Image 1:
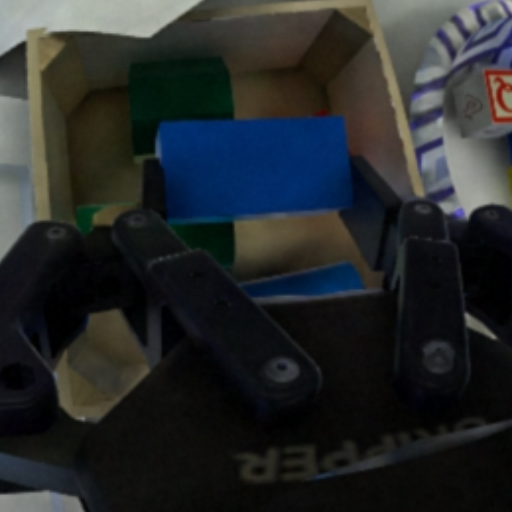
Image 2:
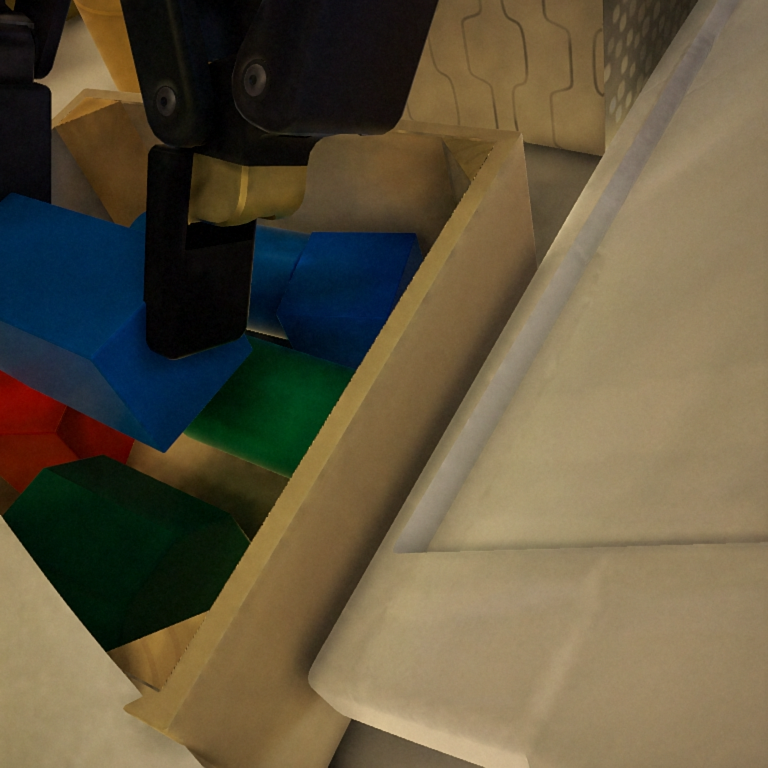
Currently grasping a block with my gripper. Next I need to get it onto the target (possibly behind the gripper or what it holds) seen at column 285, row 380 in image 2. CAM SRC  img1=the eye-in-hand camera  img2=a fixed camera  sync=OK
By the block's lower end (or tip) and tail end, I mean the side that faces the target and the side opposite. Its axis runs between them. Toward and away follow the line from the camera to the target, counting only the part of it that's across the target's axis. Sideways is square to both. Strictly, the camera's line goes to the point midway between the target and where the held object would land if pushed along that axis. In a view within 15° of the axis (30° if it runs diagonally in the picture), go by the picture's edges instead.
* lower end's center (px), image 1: (240,179)
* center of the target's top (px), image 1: (155,235)
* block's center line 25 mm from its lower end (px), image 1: (257,167)
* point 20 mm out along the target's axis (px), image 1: (157,231)
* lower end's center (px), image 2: (117,360)
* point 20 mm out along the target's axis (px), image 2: (253,321)
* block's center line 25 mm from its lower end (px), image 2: (56,278)
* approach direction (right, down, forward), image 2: [0.23, 0.60, 0.76]
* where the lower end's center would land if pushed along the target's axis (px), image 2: (145,396)
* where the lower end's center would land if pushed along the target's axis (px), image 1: (233,186)

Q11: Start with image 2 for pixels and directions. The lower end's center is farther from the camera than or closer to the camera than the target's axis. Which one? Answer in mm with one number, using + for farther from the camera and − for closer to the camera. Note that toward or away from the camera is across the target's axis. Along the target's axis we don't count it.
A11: 19.6

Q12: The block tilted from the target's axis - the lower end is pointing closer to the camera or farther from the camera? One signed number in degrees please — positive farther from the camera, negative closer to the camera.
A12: -1.5

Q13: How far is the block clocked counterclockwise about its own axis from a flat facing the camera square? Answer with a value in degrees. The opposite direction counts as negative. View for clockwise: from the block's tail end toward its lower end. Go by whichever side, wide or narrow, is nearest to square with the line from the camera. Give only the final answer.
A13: 20.4

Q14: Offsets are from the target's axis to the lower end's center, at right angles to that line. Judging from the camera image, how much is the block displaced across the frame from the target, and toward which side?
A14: 28.3 mm toward the left

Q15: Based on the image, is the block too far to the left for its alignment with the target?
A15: Yes

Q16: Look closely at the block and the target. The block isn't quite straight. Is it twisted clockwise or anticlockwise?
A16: clockwise
